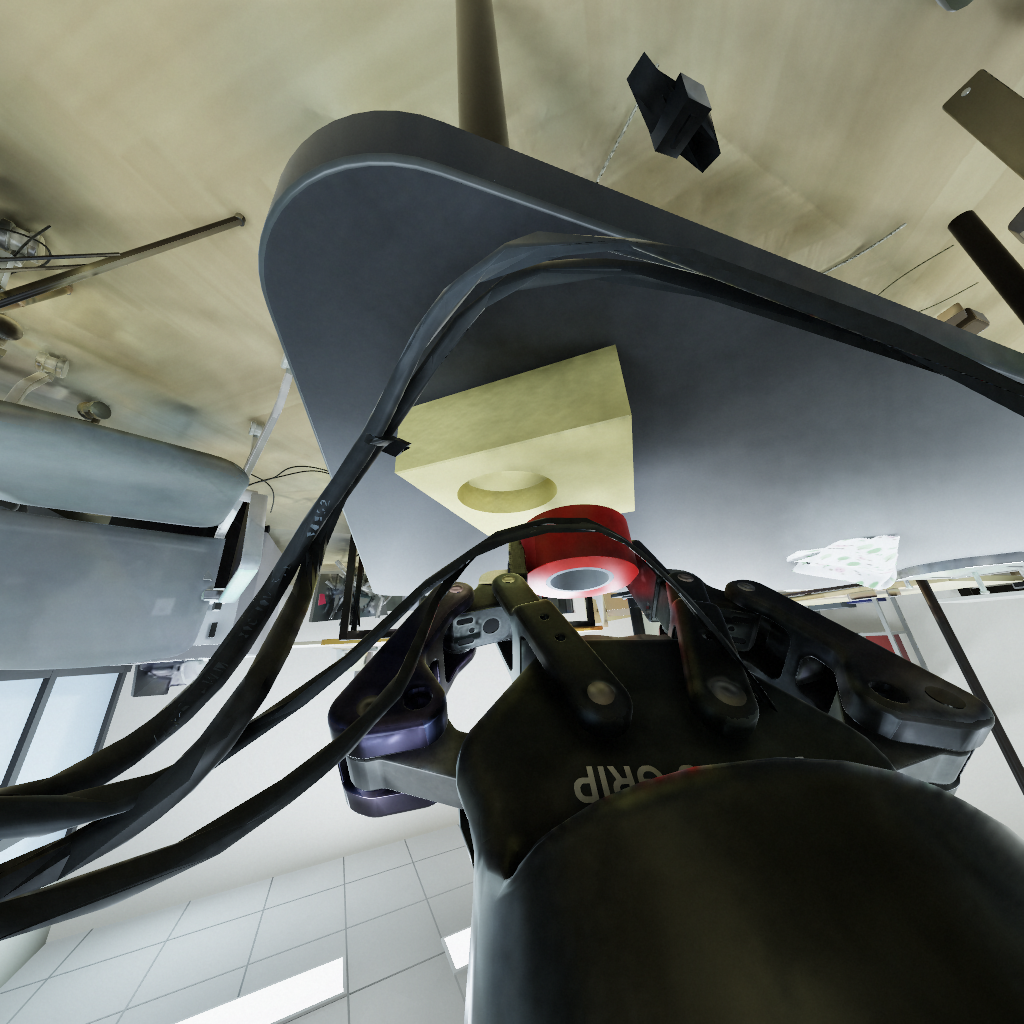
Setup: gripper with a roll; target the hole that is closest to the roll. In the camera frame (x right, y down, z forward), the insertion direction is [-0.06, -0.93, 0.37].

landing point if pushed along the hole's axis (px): [566, 486]
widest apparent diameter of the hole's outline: 100 px
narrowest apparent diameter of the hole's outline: 42 px
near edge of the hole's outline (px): [500, 471]
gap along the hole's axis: 24.9 mm
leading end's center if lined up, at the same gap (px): [510, 540]
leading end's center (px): [572, 532]
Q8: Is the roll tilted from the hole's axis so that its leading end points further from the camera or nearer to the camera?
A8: further
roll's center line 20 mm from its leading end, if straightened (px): [578, 573]
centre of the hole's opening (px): [507, 494]
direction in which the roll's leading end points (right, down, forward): [-0.03, -0.85, 0.53]
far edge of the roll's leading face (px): [570, 554]
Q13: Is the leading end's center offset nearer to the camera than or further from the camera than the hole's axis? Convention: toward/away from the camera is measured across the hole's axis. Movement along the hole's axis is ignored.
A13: nearer
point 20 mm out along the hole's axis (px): [509, 530]
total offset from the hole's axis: 31.1 mm
